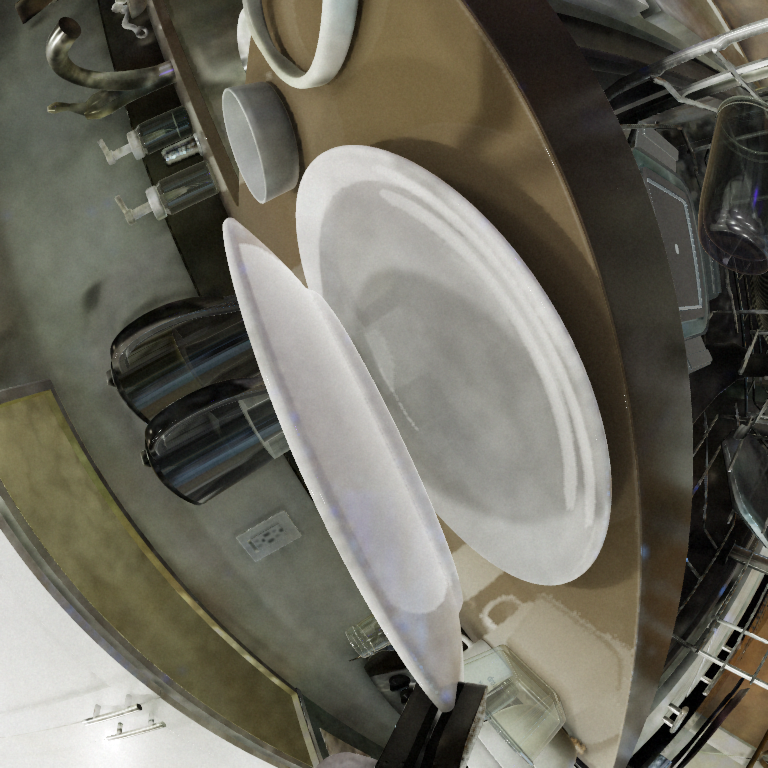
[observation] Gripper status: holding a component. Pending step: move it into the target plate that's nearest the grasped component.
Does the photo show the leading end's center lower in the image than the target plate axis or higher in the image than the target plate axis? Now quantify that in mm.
15.8 mm lower
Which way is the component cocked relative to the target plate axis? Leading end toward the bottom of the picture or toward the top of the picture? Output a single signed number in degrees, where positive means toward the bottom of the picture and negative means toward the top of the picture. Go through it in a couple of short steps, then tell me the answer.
Leading end at [378, 452]
20 mm back along its center line: [333, 473]
If it were straight, that would be at [336, 478]
The difference has a component of 5.8 px toward the top of the picture
At about 2.53 px/mm, that's 5.8 / 2.53 = 2.3 mm
Its back end leans asin(2.3 / 20) = 7° that way, so its leading end points toward the bottom of the picture
Final answer: 7
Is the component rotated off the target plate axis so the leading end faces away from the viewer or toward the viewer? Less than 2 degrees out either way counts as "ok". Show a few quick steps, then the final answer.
If it were straight, the component would be seen about 80° from end-on
It's seen about 85° from end-on
Its back end leans 85 - 80 = 5° away from the viewer, so its leading end points toward the viewer
Final answer: Toward
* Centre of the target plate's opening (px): [403, 393]
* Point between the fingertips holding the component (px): [454, 698]
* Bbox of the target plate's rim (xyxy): [298, 159, 593, 579]
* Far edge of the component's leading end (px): [367, 453]
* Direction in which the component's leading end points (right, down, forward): [0.90, -0.39, 0.18]
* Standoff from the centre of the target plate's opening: 22.9 mm
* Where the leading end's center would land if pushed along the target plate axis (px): [425, 423]
